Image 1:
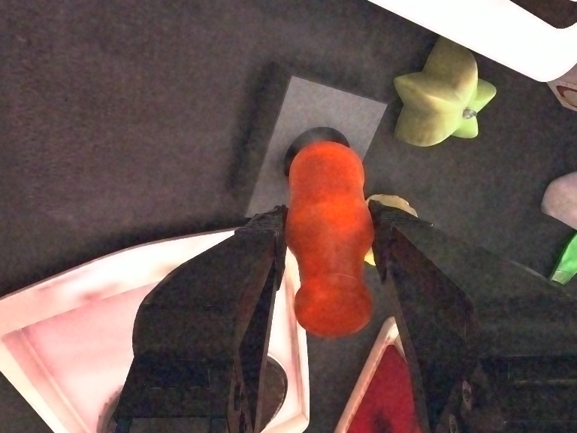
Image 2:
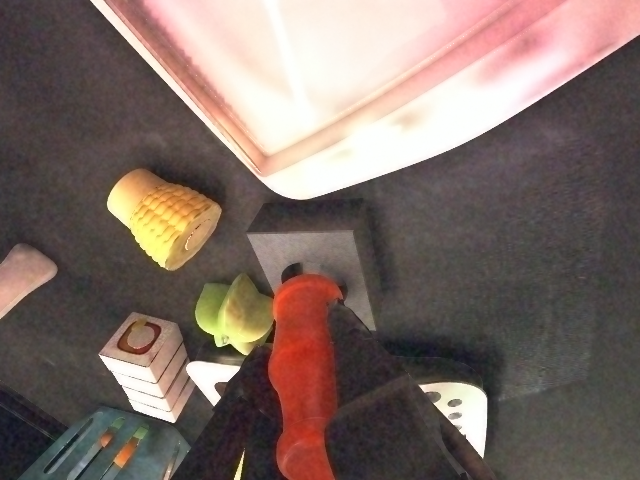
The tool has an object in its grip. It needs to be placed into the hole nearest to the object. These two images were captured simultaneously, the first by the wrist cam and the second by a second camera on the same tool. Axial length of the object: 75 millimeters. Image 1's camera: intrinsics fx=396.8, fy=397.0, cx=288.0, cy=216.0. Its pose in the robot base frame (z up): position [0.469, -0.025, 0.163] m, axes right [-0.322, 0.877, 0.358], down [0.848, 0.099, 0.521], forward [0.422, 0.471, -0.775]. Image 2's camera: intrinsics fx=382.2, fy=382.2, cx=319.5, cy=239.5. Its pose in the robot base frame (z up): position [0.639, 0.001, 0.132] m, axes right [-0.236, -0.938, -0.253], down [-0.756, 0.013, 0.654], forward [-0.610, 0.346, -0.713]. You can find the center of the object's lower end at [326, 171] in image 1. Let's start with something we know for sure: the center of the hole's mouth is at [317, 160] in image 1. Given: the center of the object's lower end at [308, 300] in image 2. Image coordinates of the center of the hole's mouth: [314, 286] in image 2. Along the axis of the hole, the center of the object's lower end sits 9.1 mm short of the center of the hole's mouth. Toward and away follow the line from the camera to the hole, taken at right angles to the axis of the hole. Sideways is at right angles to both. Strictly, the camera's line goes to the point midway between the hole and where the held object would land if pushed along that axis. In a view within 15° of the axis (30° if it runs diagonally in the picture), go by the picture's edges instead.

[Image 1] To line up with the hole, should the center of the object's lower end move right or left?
right

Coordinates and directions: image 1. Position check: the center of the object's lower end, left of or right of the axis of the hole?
left

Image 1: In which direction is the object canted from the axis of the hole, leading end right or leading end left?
right
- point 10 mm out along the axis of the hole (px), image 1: [327, 170]
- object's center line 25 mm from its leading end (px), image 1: [328, 207]
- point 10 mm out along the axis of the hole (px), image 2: [307, 303]
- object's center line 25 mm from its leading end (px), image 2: [309, 339]
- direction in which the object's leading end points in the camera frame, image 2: [-0.05, -0.45, 0.89]
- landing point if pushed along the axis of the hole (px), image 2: [313, 285]
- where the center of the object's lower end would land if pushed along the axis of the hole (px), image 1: [317, 162]
